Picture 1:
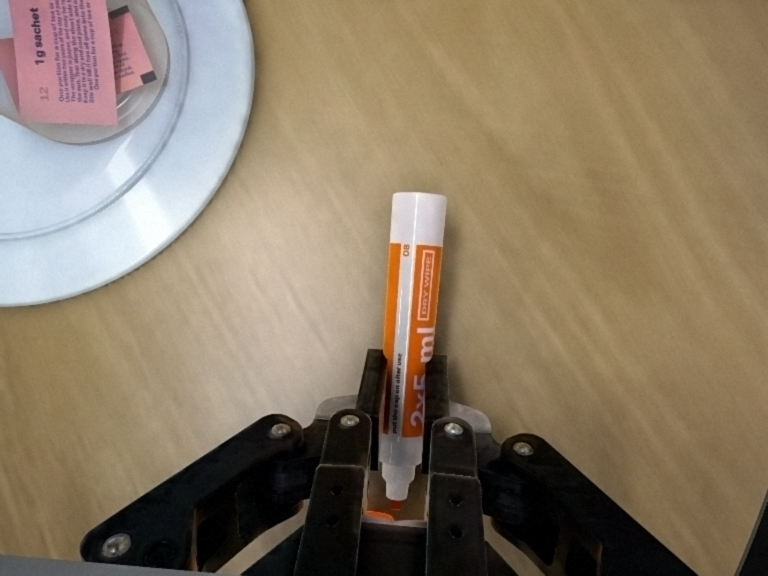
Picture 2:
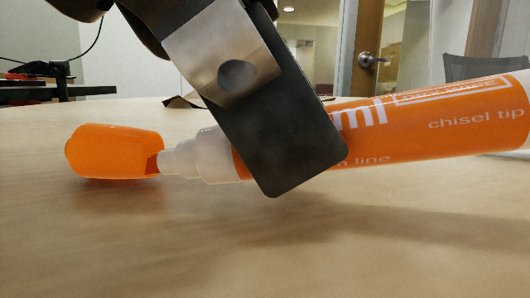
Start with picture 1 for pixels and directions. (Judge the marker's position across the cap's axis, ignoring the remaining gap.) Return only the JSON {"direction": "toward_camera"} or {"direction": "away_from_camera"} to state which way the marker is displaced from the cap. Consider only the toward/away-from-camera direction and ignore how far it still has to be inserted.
{"direction": "away_from_camera"}
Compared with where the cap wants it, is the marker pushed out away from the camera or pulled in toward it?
Pushed out
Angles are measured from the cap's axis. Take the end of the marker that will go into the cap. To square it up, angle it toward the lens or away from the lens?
Toward the lens
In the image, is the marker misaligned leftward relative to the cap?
No
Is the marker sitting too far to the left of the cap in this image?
No
